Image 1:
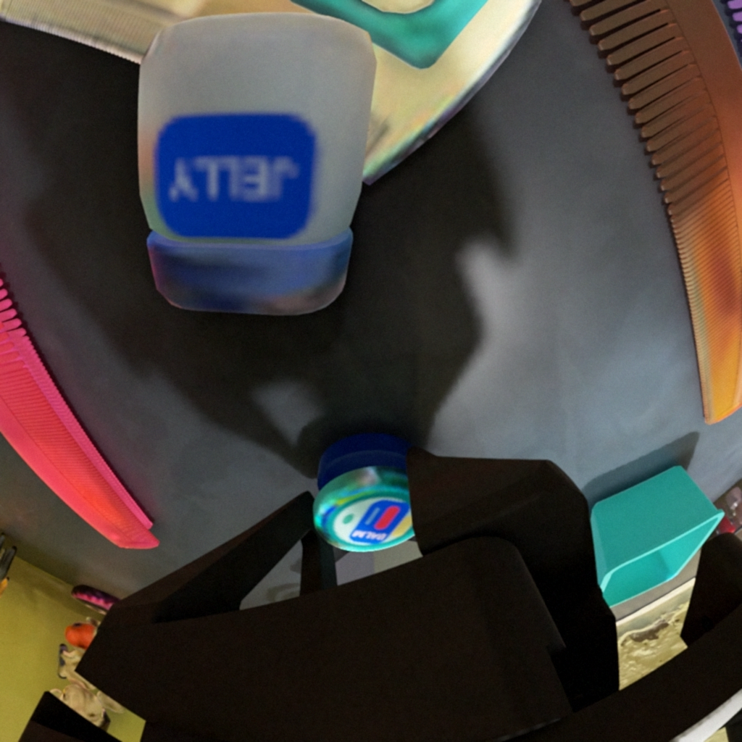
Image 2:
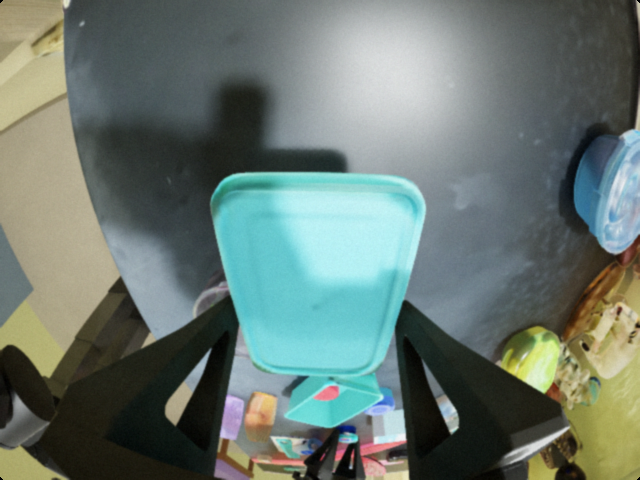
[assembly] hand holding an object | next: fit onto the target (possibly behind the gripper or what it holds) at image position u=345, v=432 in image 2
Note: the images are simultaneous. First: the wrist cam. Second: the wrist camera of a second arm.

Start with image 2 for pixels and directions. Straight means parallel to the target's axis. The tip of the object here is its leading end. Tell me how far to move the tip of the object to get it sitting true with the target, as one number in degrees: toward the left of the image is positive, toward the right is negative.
8°
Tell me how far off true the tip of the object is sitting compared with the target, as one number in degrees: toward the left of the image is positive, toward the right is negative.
-8°
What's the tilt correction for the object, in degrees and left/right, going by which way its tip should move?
8° left
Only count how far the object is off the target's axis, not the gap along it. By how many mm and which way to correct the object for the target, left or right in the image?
1.5 mm left
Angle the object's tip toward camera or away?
toward
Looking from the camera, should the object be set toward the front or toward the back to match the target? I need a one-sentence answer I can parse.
It should be set toward the back.
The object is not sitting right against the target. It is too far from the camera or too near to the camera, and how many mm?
Too near to the camera, by 0.7 mm.
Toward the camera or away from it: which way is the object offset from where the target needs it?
Toward
